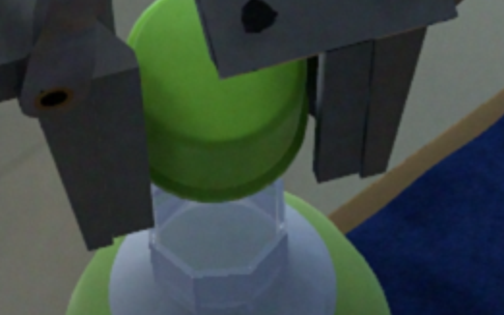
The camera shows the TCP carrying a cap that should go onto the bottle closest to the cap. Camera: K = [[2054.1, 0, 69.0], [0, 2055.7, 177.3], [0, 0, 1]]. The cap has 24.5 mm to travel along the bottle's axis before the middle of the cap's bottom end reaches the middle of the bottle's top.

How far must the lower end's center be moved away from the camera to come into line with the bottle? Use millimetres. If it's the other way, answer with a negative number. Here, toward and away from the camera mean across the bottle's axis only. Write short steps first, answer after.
Lower end at (211, 112), bottle at (216, 211)
Gap along the axis ≈ 24.5 mm
Pushed straight on, it lands at (216, 173)
Its miss has a component of 37.8 px farther from the camera
Scale that way ≈ 4.99 px/mm
Offset = 37.8 / 4.99 = 7.6 mm
=> -7.6
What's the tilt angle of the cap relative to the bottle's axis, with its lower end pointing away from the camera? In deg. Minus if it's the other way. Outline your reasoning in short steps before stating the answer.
Lower end at (211, 112)
20 mm back along its center line: (214, 68)
If it were straight, that would be at (207, 56)
The difference has a component of 11.8 px closer to the camera
At about 5.4 px/mm, that's 11.8 / 5.4 = 2.2 mm
Its top leans asin(2.2 / 20) = 6° that way, so its lower end points farther from the camera
=> 6
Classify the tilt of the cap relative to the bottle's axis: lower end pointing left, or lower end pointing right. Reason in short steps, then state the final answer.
Lower end at (211, 112)
20 mm back along its center line: (214, 68)
If it were straight, that would be at (207, 56)
The difference has a component of 6.3 px right
At about 6.15 px/mm, that's 6.3 / 6.15 = 1.0 mm
Its top leans asin(1.0 / 20) = 3° that way, so its lower end points left
=> left
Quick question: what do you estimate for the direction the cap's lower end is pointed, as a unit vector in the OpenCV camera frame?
[0.04, 0.33, 0.94]
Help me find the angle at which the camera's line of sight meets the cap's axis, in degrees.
21
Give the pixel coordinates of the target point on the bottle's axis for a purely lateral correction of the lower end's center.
(211, 152)
